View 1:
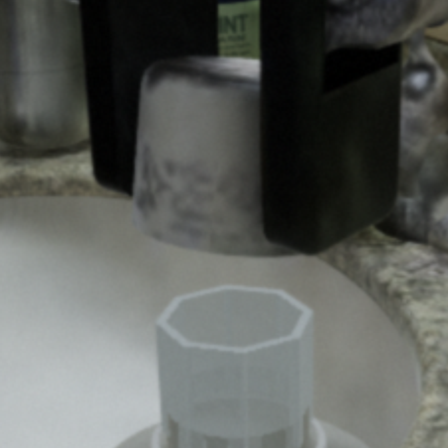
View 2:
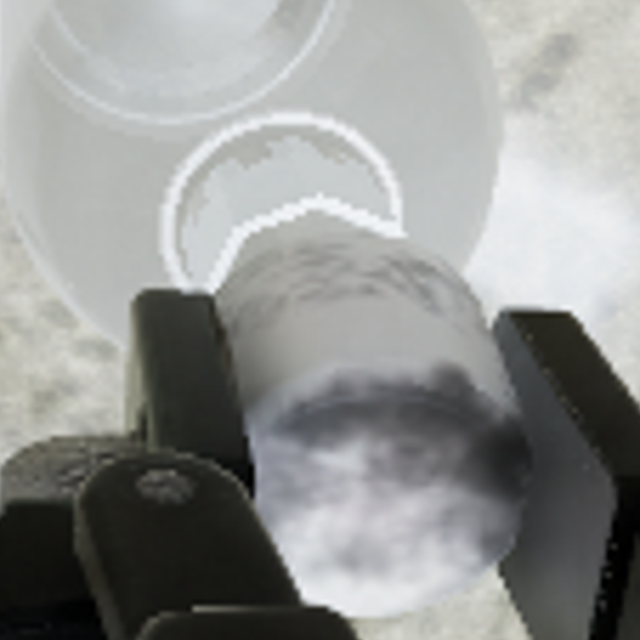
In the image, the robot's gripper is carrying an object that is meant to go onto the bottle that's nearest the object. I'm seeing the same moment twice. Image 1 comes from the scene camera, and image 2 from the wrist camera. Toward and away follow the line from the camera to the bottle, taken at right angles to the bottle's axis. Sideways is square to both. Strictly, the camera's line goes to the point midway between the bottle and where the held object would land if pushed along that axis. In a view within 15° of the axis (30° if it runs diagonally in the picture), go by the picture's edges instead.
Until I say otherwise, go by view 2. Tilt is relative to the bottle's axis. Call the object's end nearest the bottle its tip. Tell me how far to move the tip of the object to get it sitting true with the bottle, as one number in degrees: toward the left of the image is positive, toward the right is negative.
5°
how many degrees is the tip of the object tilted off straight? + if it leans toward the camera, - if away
+9°
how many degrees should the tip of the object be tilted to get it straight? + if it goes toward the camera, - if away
-9°
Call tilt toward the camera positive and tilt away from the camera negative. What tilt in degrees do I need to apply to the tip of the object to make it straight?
-9°
